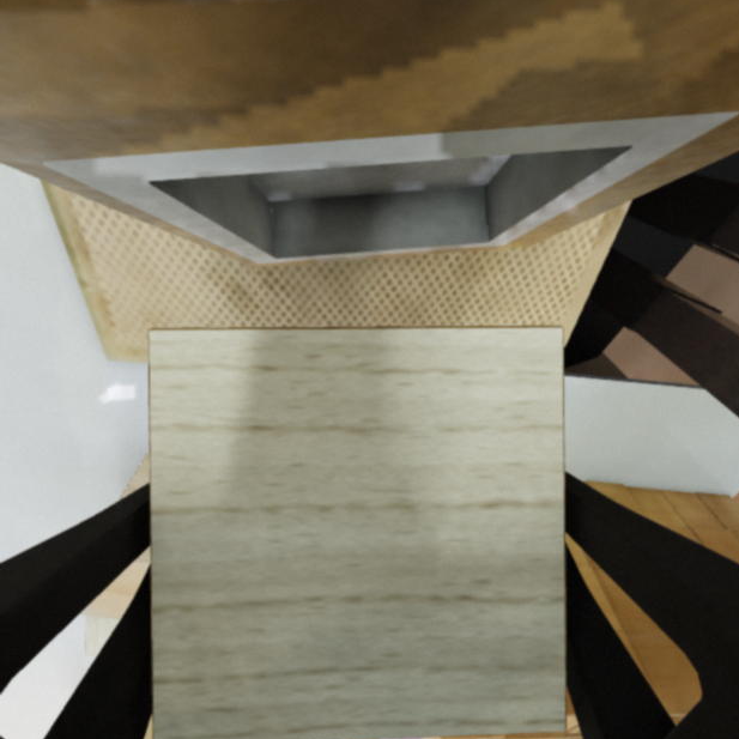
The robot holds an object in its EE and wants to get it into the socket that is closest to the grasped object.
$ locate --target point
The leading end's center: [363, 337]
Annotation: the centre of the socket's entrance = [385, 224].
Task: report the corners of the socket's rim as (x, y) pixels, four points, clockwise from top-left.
[145, 181], [635, 145], [488, 242], [276, 258]
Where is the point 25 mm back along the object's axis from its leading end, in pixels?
[364, 417]
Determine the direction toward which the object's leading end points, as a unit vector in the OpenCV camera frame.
[-0.01, -1.00, 0.00]
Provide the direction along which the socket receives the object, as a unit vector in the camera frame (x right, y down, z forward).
[-0.08, -0.99, -0.11]
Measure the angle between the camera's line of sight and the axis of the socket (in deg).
77
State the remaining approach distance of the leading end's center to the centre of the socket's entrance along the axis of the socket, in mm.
32.3 mm
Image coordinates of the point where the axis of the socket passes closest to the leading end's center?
[393, 335]
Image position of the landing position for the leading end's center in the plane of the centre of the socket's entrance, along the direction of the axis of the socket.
[354, 230]
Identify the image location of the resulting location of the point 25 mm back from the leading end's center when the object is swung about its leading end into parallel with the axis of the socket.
[370, 415]
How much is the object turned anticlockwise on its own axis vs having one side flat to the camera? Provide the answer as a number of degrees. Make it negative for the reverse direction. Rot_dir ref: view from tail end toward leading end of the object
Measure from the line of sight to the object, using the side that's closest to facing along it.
1
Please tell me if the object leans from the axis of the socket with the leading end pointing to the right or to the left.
right
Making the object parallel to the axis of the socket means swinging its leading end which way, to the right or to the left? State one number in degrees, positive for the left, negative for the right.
4
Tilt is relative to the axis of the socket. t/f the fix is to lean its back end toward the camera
false
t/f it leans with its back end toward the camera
true
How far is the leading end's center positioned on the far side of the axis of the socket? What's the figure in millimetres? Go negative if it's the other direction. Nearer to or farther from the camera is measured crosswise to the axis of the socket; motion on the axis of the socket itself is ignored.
5.1
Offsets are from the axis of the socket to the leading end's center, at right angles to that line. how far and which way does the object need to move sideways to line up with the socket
9.3 mm right
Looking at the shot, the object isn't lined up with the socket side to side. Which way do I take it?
Right
